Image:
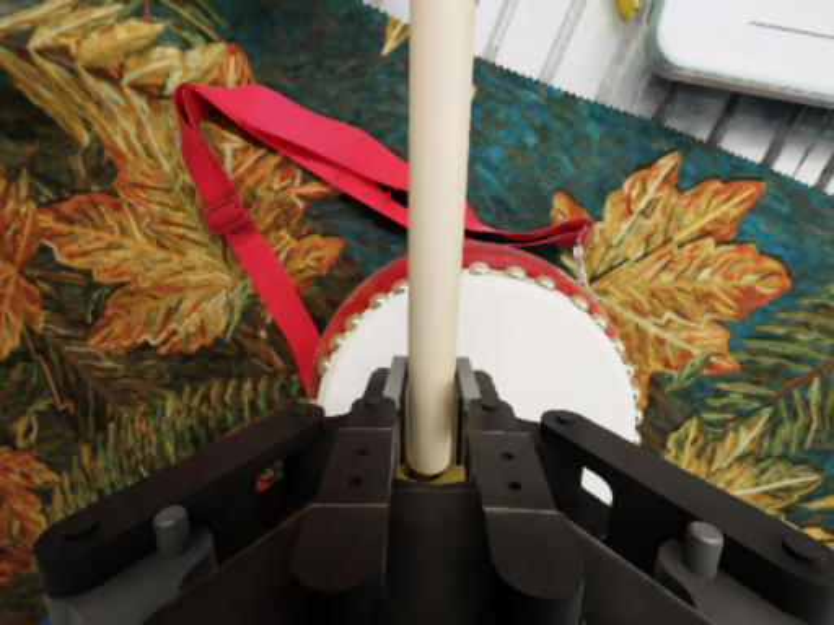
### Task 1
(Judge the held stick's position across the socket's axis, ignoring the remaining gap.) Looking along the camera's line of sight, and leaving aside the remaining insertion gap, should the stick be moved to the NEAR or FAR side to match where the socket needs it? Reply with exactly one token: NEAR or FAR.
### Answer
FAR
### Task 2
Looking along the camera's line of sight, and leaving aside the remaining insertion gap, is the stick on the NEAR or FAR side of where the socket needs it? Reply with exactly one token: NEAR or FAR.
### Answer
NEAR
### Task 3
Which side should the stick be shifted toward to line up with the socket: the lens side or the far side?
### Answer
the far side
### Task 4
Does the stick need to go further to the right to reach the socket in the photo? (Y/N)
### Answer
N
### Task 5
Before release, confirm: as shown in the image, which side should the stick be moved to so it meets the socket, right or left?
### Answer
Left
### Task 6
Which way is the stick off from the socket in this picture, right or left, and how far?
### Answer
Right, 1.9 mm
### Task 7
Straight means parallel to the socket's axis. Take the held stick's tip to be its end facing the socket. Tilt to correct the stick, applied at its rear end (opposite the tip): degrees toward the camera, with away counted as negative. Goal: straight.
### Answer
13°
